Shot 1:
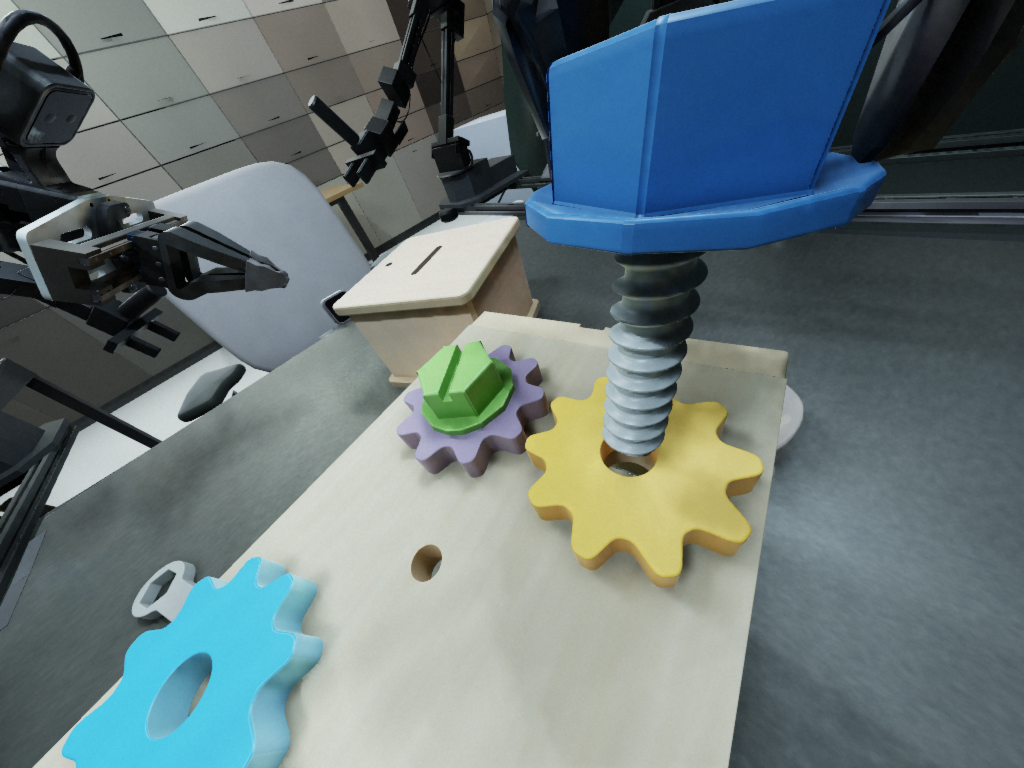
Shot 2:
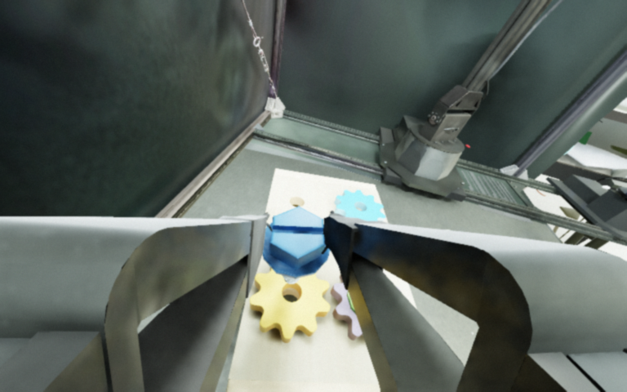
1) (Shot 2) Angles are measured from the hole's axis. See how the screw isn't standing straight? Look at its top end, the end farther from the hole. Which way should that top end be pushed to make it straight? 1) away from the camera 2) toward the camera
1
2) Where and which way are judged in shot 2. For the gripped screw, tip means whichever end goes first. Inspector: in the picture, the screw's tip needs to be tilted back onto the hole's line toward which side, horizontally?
Left
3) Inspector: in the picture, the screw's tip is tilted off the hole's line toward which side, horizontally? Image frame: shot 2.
Right
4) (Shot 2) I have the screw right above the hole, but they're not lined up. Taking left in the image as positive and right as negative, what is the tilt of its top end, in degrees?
2°
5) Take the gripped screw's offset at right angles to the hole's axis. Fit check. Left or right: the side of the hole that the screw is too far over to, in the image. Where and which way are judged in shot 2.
Left
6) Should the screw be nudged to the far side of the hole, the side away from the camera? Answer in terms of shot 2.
No
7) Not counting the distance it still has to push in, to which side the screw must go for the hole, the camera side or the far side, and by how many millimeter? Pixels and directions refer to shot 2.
To the camera side, 3.7 mm.
